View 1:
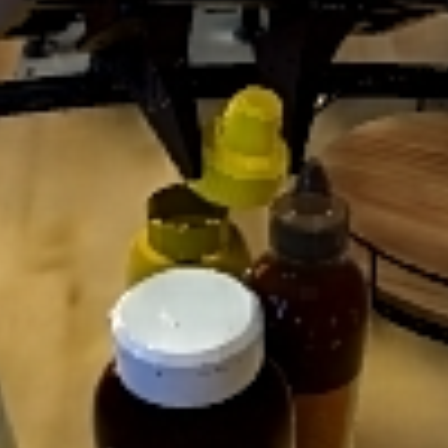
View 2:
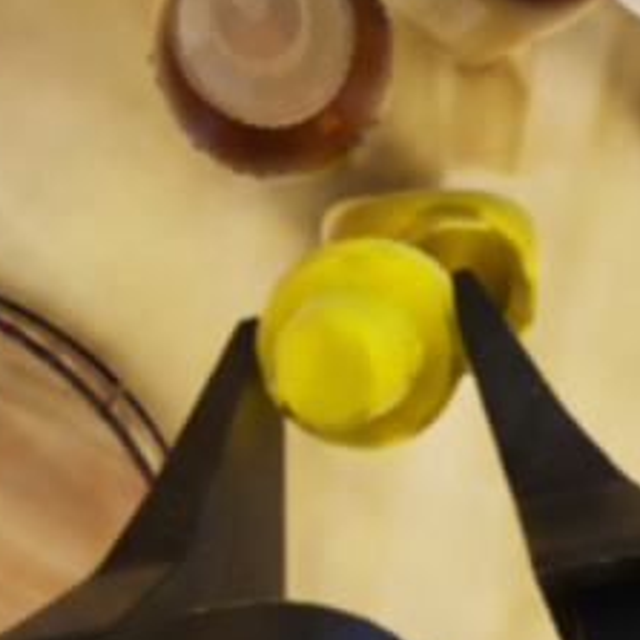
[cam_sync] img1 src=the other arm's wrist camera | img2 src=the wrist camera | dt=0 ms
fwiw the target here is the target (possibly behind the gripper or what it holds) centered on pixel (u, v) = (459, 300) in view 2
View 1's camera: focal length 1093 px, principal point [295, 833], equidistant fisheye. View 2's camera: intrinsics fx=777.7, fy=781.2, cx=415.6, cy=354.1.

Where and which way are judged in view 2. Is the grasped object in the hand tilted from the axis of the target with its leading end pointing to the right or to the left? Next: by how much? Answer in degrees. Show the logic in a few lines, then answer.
Leading end at [373, 336]
30 mm back along its center line: [343, 359]
If it were straight, that would be at [386, 376]
The difference has a component of 42.3 px to the left
At about 5.72 px/mm, that's 42.3 / 5.72 = 7.4 mm
Its back end leans asin(7.4 / 30) = 14° that way, so its leading end points to the right
So: 14° right

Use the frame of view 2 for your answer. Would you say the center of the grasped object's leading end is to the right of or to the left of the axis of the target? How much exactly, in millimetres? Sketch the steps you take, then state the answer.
Leading end at [373, 336], target at [459, 300]
Gap along the axis ≈ 6.7 mm
Pushed straight on, it lands at [371, 329]
Its miss has a component of 88.6 px to the left
Scale that way ≈ 4.48 px/mm
Offset = 88.6 / 4.48 = 19.8 mm
So: 19.8 mm left

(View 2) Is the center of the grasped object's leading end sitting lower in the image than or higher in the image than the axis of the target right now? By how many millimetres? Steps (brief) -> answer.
Leading end at [373, 336], target at [459, 300]
Gap along the axis ≈ 6.7 mm
Pushed straight on, it lands at [371, 329]
Its miss has a component of 26.6 px toward the bottom of the picture
Scale that way ≈ 4.45 px/mm
Offset = 26.6 / 4.45 = 6.0 mm
So: 6.0 mm lower

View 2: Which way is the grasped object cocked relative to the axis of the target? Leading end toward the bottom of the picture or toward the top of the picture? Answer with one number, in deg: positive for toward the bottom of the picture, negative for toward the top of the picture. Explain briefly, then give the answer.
Leading end at [373, 336]
30 mm back along its center line: [343, 359]
If it were straight, that would be at [386, 376]
The difference has a component of 16.4 px toward the top of the picture
At about 5.53 px/mm, that's 16.4 / 5.53 = 3.0 mm
Its back end leans asin(3.0 / 30) = 6° that way, so its leading end points toward the bottom of the picture
So: 6
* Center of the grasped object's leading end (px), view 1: [232, 179]
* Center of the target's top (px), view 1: [187, 205]
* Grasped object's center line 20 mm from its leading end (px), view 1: [244, 143]
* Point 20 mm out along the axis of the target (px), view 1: [185, 166]
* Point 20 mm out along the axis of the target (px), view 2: [478, 319]
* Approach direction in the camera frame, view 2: [-0.13, -0.25, 0.96]
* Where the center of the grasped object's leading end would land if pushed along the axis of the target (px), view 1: [232, 191]

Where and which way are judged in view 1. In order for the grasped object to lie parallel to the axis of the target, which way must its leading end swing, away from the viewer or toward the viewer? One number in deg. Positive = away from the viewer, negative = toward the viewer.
-4

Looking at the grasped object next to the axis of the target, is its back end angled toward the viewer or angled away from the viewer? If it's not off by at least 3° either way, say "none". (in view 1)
Toward
